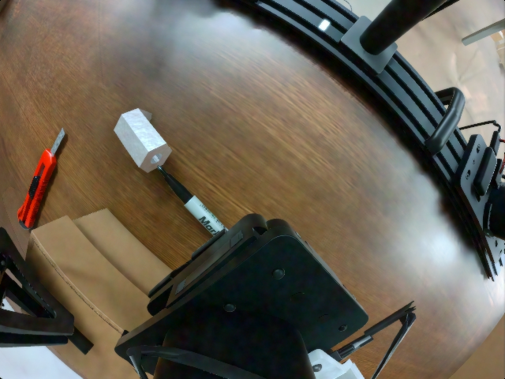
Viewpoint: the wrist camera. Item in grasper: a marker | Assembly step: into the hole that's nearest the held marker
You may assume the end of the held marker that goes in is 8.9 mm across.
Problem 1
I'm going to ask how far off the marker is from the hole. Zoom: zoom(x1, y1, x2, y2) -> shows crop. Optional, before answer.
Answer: zoom(100, 100, 200, 200)
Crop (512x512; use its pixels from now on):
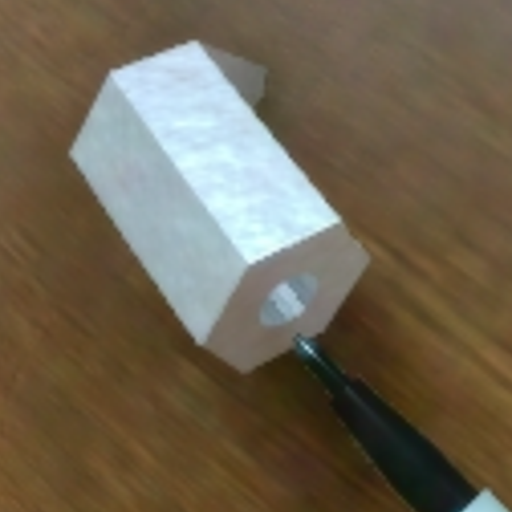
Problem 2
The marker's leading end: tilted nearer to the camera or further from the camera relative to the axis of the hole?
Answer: Nearer
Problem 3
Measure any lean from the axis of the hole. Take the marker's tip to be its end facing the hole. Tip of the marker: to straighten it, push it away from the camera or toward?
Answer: Away
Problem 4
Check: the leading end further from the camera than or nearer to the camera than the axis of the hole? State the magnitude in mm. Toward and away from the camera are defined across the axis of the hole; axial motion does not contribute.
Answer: Nearer, 2.7 mm
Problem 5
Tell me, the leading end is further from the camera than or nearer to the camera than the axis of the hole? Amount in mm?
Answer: Nearer, 2.7 mm
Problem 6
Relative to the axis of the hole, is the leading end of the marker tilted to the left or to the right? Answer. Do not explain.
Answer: Left
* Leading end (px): (294, 335)
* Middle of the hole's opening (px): (288, 300)
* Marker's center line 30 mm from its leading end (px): (434, 489)
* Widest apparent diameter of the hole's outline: 71 px
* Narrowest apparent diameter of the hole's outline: 34 px
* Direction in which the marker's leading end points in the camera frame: [-0.66, -0.73, -0.19]
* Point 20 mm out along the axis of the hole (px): (365, 397)
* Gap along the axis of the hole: 6.5 mm
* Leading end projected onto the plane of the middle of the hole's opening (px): (270, 303)
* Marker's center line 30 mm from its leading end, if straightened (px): (419, 490)
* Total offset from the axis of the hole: 3.6 mm
